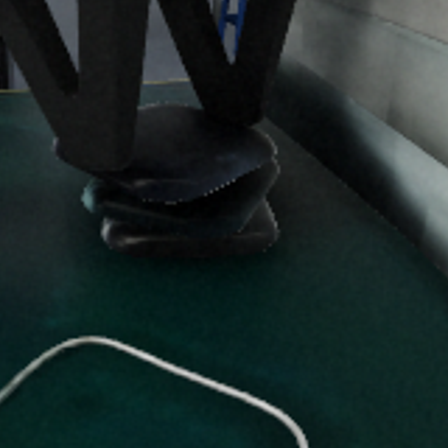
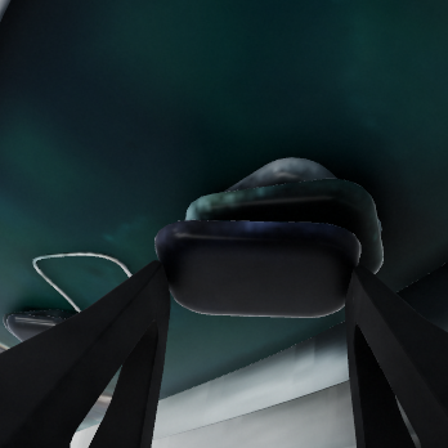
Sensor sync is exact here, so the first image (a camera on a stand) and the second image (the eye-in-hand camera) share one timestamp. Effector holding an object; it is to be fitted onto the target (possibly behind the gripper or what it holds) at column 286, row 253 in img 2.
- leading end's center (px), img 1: (168, 149)
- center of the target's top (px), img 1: (186, 167)
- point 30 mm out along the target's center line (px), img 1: (189, 42)
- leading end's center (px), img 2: (258, 270)
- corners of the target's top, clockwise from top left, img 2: (178, 215), (363, 192), (380, 285), (228, 297)
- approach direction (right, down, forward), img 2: [0.08, -0.72, 0.69]
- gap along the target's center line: 6.3 mm
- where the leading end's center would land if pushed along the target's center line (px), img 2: (261, 249)
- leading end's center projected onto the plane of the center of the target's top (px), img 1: (167, 174)
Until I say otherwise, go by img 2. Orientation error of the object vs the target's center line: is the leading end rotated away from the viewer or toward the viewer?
toward
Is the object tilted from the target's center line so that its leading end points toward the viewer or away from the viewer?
toward
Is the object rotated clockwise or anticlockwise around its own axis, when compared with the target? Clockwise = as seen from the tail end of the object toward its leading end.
clockwise
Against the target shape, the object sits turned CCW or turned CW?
CW
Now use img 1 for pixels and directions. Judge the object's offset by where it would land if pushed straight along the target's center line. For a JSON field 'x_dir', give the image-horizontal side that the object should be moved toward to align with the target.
right
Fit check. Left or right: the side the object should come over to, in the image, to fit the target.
Right
